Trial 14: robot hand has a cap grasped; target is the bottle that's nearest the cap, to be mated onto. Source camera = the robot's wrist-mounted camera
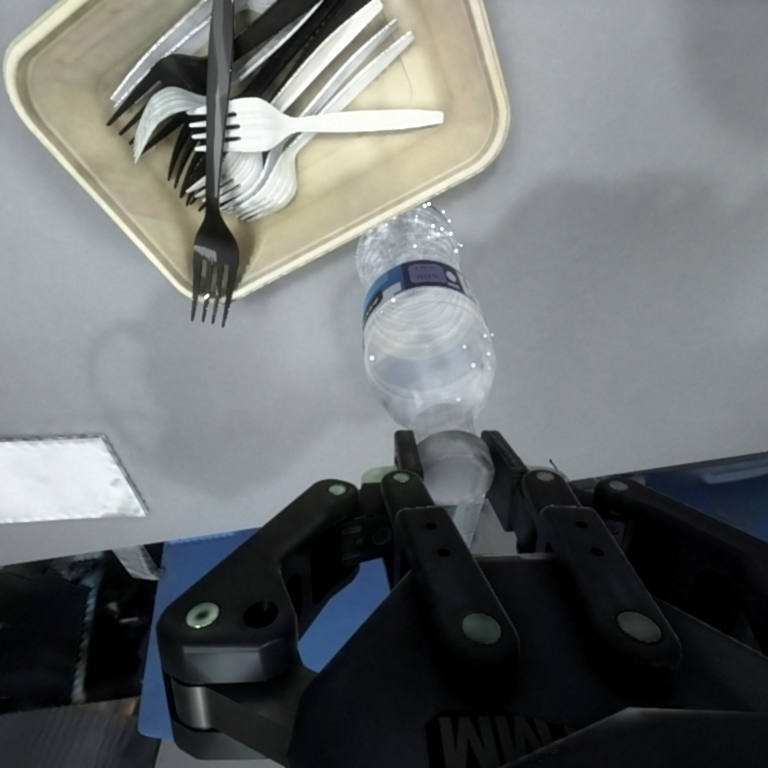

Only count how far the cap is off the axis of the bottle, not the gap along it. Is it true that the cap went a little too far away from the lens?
Yes
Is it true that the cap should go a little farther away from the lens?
No
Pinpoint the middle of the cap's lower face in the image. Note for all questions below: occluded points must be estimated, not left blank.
(449,456)
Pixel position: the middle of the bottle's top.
(446,442)
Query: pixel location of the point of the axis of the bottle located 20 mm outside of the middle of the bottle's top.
(455,485)
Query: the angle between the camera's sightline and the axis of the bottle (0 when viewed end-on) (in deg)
49.0
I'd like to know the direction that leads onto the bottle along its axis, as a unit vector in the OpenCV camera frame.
[-0.05, -0.64, 0.76]
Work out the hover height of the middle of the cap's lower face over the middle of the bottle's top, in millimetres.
5.1
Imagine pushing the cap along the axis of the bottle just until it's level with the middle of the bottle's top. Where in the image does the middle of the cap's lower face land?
(446,446)
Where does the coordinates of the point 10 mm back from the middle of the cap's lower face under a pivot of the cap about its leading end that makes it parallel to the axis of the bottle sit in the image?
(453,477)
